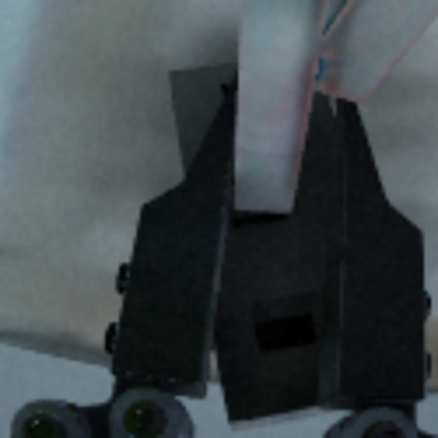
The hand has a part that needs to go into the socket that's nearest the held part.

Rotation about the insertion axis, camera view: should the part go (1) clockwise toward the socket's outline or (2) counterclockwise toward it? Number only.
2
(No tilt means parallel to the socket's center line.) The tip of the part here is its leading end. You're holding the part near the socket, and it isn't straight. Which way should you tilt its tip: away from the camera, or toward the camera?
away
